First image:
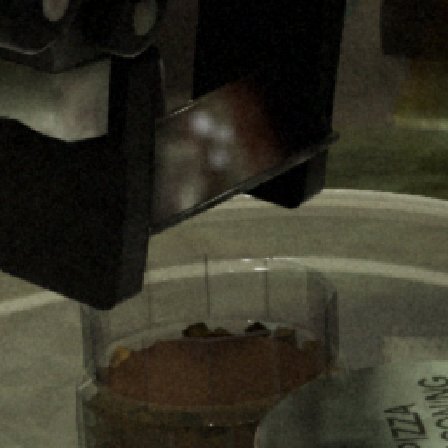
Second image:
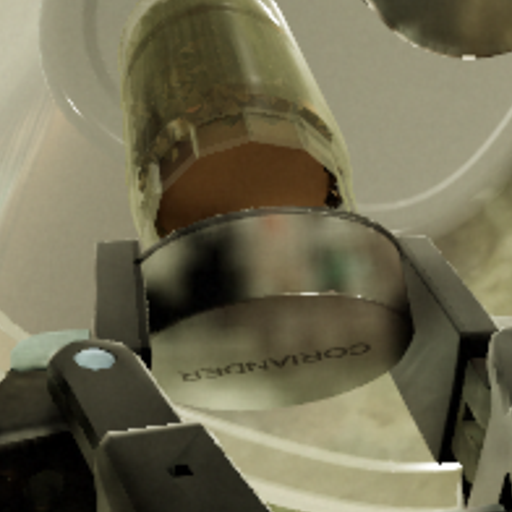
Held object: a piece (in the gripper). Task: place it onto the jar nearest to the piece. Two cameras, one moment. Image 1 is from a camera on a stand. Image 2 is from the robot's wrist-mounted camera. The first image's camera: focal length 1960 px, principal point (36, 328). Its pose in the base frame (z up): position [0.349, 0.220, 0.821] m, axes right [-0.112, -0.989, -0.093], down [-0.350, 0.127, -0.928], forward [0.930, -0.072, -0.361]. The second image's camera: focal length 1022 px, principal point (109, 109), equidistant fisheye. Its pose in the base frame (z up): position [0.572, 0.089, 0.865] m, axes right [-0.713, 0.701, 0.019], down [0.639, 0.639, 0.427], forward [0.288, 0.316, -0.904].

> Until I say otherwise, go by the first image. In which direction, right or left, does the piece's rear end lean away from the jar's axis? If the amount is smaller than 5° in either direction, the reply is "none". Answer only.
left
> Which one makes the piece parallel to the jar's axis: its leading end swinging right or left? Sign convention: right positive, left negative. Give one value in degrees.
-22
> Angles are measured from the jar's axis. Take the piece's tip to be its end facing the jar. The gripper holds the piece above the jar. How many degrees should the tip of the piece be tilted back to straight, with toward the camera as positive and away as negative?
-16°
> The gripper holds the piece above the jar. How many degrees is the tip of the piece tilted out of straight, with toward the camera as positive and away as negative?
+16°
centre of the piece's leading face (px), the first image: (201, 208)
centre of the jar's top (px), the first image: (207, 294)
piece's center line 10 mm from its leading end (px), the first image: (171, 145)
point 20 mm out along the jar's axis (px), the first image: (199, 164)
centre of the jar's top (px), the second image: (253, 233)
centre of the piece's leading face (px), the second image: (264, 278)
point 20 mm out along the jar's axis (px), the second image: (271, 302)
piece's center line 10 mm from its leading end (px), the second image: (270, 335)
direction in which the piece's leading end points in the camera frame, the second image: [-0.01, -0.79, 0.62]
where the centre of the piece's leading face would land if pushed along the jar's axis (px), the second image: (253, 233)
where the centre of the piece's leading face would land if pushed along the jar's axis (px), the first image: (206, 293)
